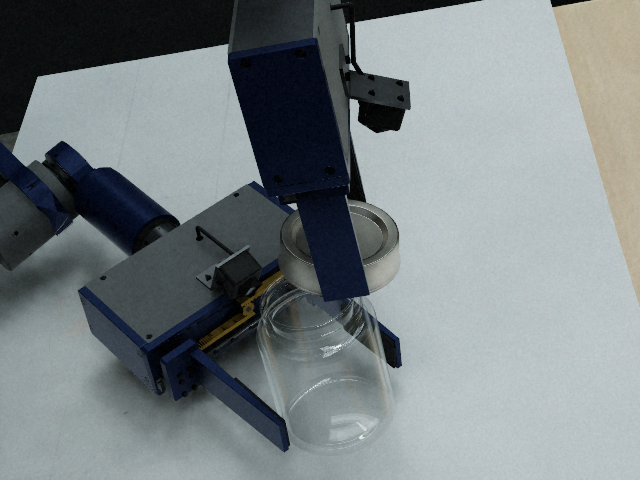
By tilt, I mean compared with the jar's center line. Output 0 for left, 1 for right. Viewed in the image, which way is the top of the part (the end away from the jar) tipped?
1

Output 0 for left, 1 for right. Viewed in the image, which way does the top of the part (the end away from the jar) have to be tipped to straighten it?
0

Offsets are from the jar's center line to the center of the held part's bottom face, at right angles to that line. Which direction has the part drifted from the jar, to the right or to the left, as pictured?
It has drifted to the right.

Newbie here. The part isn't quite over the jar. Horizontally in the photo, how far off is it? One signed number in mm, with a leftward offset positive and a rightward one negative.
-23.2 mm

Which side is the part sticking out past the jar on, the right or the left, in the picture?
right

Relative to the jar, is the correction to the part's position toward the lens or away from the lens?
Toward the lens

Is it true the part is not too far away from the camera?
No

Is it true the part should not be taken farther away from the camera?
Yes

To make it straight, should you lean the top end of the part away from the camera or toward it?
away

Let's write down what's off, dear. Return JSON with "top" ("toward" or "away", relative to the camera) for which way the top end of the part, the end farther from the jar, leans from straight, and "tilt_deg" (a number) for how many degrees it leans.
{"top": "toward", "tilt_deg": 2}

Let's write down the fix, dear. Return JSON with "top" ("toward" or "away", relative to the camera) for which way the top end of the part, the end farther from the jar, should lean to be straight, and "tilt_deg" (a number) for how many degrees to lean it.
{"top": "away", "tilt_deg": 2}
